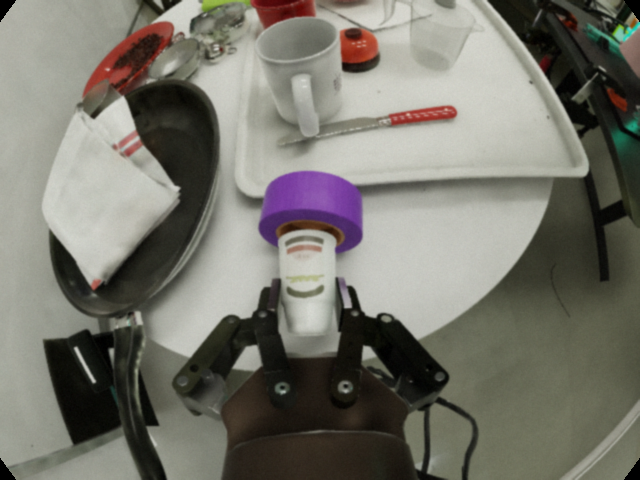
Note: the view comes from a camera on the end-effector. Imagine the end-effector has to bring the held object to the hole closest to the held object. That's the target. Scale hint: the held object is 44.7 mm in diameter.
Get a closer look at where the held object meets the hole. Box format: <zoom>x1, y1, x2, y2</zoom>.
<zoom>190, 160, 390, 360</zoom>
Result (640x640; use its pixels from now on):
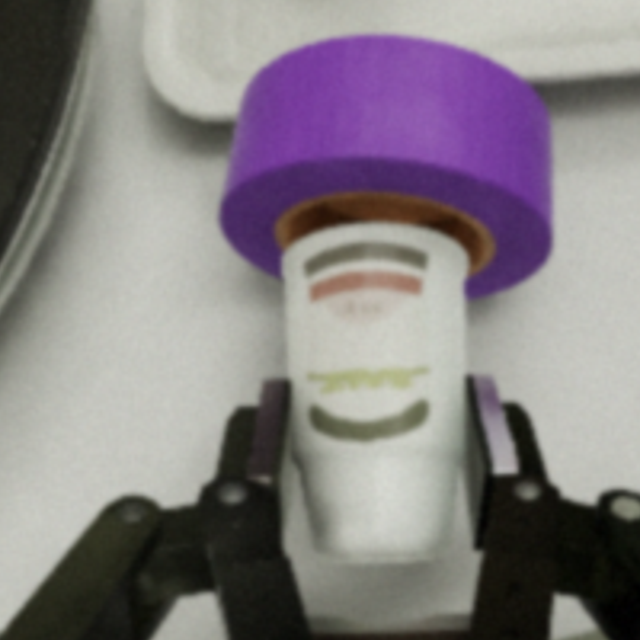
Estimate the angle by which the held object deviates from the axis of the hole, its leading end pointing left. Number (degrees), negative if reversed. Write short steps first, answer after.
Leading end at (374, 261)
50 mm back along its center line: (379, 468)
If it were straight, that would be at (356, 467)
The difference has a component of 22.8 px right
At about 4.53 px/mm, that's 22.8 / 4.53 = 5.0 mm
Its rear end leans asin(5.0 / 50) = 6° that way, so its leading end points left
Final answer: 6
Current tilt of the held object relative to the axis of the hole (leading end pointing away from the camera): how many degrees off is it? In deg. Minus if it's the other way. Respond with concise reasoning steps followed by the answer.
If it were straight, the held object would be seen about 66° from end-on
It's seen about 67° from end-on
Its rear end leans 67 - 66 = 1° farther from the camera, so its leading end points closer to the camera
Final answer: -1
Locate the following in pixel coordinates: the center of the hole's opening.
(384, 244)
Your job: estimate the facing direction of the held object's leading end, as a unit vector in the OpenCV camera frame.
[-0.04, -0.92, 0.40]
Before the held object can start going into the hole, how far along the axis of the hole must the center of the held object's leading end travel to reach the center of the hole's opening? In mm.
4.1 mm
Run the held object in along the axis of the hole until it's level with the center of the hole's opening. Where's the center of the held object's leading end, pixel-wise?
(376, 245)
